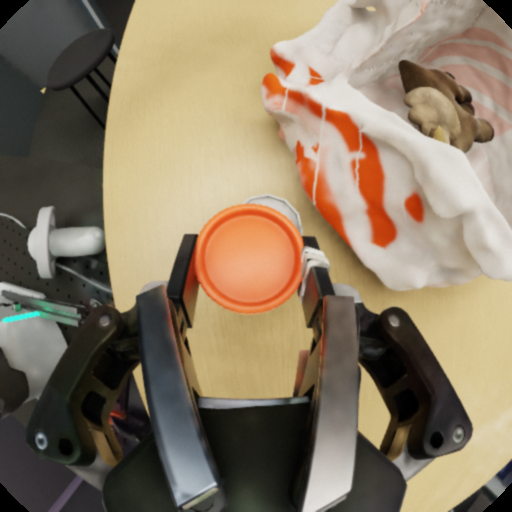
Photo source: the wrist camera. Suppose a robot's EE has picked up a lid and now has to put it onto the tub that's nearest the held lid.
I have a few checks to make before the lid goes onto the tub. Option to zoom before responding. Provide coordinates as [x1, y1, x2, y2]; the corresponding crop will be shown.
[150, 120, 380, 350]
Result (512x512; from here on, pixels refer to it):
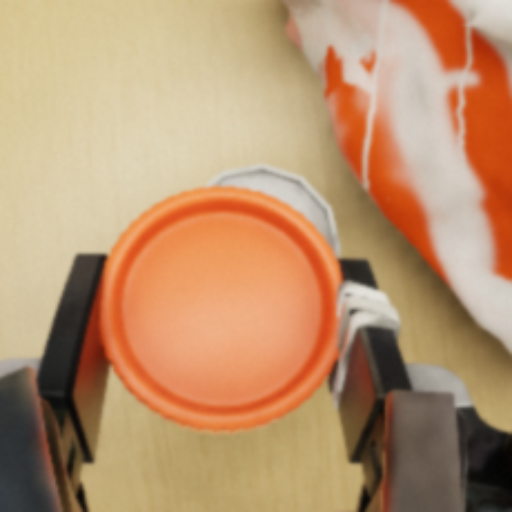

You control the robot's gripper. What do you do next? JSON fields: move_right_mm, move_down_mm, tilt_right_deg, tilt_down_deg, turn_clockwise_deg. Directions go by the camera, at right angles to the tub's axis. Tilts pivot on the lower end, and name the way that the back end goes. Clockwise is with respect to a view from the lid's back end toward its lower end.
{"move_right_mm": 9.8, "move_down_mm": -18.3, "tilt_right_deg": -2, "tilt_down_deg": 14, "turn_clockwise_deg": 0}
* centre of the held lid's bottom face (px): [221, 312]
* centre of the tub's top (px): [259, 244]
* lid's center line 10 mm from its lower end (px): [223, 300]
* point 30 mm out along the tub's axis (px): [267, 227]
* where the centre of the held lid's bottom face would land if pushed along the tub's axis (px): [223, 311]
